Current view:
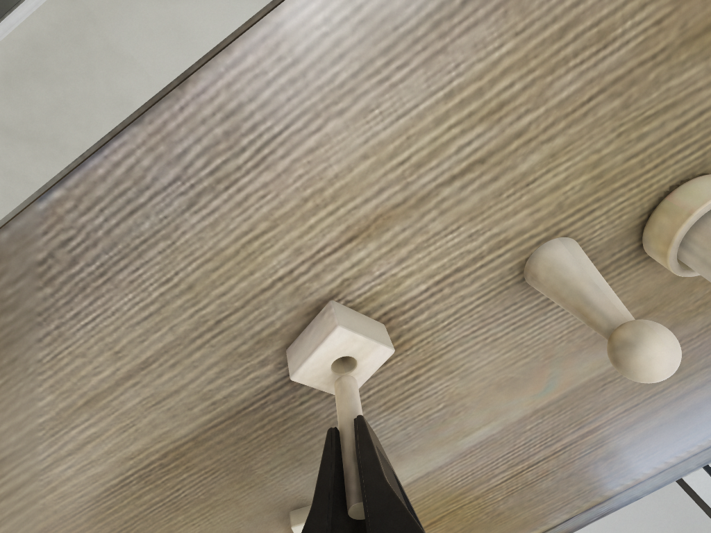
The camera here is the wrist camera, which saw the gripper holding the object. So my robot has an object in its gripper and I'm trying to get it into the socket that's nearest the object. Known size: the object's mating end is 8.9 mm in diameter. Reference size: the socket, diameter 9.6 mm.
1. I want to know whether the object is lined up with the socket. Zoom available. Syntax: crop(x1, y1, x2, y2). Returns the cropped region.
crop(290, 310, 440, 460)
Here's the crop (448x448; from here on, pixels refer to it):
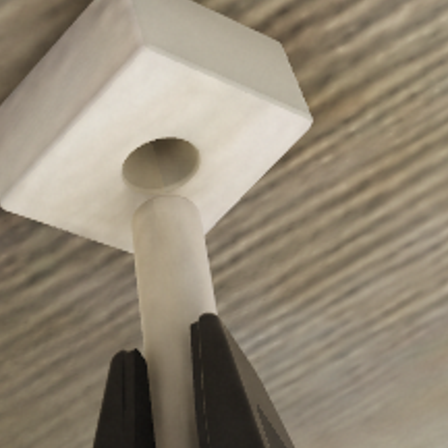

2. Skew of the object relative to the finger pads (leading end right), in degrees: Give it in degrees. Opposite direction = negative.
0

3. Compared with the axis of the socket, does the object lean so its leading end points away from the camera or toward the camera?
away

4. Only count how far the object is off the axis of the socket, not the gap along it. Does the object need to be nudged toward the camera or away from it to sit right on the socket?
Toward it

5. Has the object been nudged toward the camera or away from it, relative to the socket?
Away from it

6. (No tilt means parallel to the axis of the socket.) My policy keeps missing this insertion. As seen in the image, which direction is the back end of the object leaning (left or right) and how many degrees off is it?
Left, 5 degrees

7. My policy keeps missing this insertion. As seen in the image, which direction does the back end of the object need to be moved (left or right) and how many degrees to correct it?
Right, 5 degrees

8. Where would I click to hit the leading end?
[165, 217]

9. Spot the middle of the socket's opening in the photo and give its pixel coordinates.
[161, 168]

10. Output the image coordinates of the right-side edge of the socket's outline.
[199, 157]

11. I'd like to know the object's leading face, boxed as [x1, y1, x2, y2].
[130, 192, 200, 242]

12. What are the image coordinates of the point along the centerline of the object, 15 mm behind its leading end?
[180, 313]

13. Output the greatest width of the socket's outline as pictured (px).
78

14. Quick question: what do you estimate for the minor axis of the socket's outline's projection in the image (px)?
52

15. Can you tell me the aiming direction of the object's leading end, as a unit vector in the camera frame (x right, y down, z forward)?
[-0.13, -0.52, 0.84]

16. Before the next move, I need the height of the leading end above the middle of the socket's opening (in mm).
3.5

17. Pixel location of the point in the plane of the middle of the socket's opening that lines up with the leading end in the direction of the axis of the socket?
[159, 196]
